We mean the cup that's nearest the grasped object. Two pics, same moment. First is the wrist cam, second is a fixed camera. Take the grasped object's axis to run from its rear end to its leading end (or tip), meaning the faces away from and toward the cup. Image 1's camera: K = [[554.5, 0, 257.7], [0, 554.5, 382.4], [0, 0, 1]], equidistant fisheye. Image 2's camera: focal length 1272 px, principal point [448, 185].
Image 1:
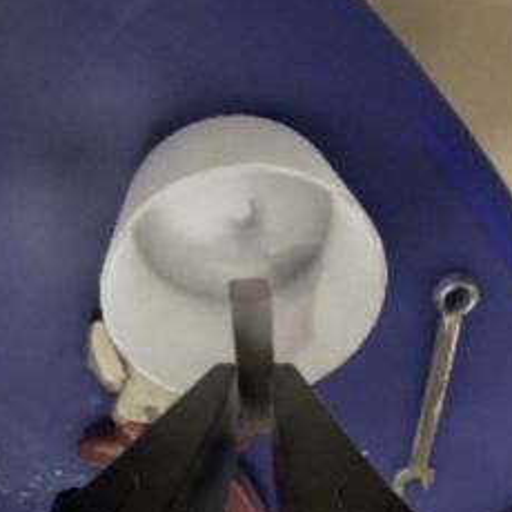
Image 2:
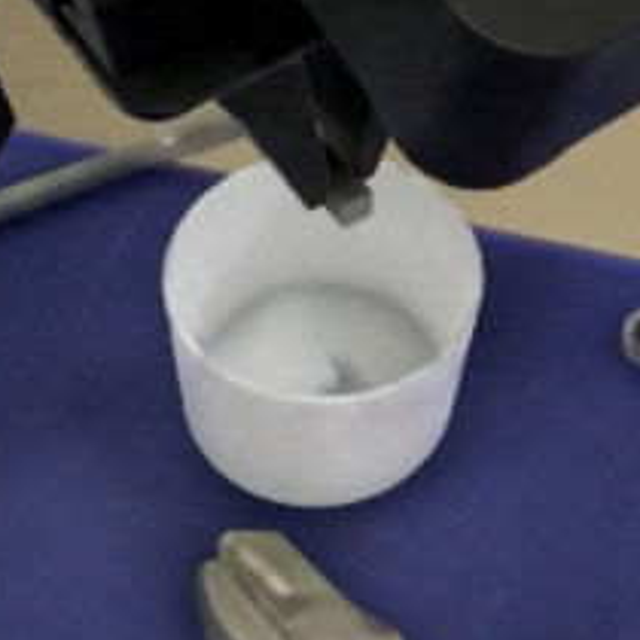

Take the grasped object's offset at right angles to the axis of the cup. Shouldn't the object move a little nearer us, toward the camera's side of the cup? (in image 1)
No
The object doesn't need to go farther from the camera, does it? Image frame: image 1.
Yes, it does.
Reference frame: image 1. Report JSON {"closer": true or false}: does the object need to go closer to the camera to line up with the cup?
{"closer": false}
